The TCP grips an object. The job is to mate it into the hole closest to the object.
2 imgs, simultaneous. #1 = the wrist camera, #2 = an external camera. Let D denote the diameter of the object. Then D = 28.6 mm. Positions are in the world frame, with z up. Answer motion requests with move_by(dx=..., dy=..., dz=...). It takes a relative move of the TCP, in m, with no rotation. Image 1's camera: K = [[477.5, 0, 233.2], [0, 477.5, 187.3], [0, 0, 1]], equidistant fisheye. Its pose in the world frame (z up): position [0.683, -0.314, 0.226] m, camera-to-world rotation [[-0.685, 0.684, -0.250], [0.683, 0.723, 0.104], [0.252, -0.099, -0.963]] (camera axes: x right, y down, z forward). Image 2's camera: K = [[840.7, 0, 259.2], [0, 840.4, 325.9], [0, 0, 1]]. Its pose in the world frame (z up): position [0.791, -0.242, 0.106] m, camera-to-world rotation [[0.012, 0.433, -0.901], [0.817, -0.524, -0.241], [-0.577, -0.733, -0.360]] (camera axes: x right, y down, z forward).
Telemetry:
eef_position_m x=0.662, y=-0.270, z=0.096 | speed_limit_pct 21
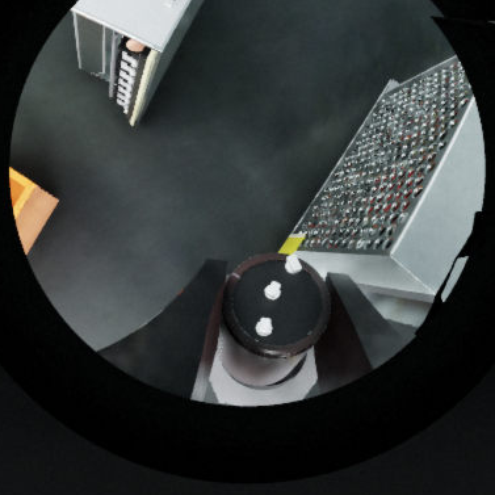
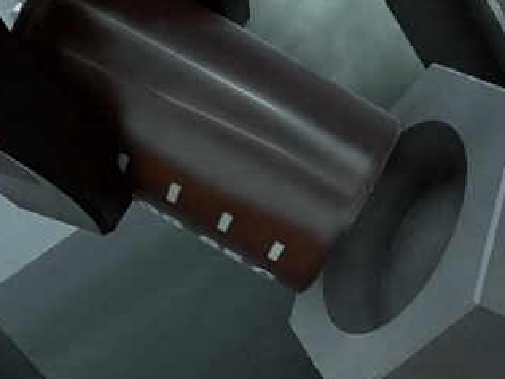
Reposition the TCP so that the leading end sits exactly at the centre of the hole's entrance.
move_by(dx=-0.002, dy=0.003, dz=-0.006)
